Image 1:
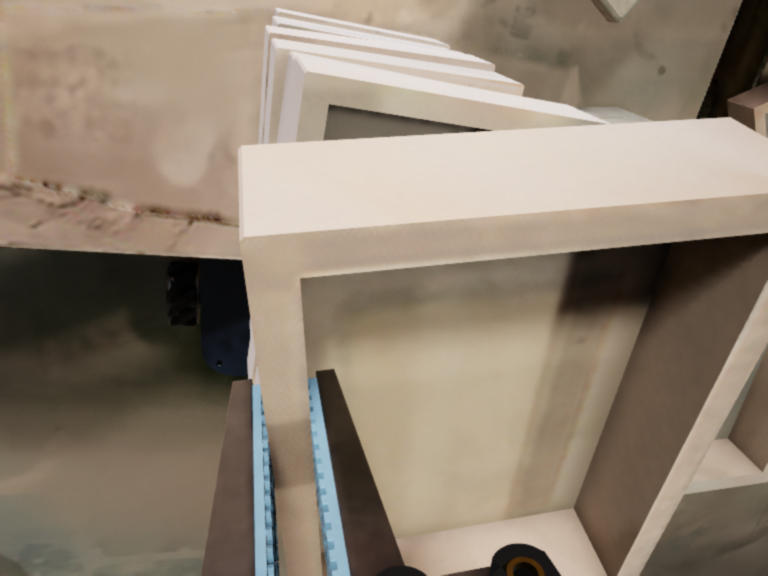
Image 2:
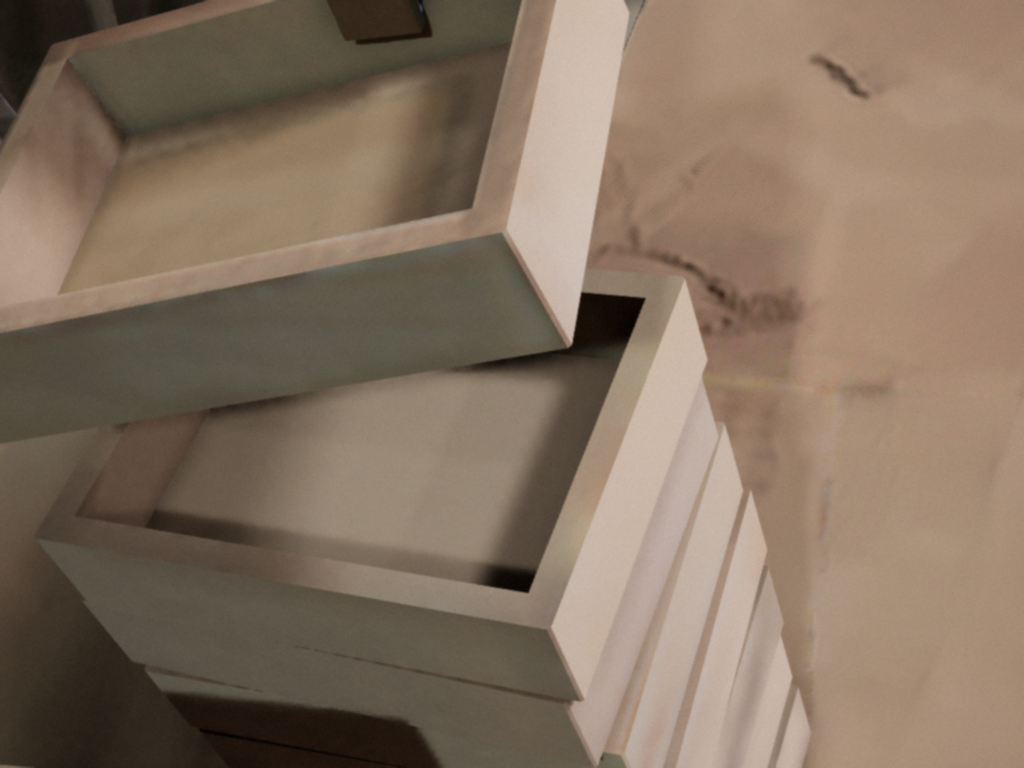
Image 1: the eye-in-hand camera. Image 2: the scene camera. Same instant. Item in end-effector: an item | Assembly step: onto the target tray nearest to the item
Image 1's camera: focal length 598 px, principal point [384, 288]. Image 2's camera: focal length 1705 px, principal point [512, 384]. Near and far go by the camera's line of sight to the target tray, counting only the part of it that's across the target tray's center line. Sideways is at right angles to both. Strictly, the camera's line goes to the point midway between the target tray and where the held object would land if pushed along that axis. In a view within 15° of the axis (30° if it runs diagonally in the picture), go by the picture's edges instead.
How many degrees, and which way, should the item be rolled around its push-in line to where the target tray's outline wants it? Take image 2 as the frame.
12° clockwise.
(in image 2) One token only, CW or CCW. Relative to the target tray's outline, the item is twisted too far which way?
CCW
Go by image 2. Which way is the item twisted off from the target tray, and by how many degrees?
Counterclockwise, 12°
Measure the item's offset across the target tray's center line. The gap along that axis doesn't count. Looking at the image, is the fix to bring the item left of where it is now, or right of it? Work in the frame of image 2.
The fix is to bring it left.
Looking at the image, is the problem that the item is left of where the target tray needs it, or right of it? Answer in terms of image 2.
It's right of it.
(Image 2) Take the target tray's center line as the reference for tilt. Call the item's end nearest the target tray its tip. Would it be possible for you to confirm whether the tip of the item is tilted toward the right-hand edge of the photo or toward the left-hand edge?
It is tilted toward the right-hand edge.
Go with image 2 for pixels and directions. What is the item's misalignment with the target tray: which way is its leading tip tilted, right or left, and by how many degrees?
Right, 6 degrees
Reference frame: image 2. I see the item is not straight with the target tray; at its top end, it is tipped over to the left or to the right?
It is tipped to the left.
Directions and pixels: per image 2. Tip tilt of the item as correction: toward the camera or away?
As correction, the tip should be tilted 5° away from the camera.
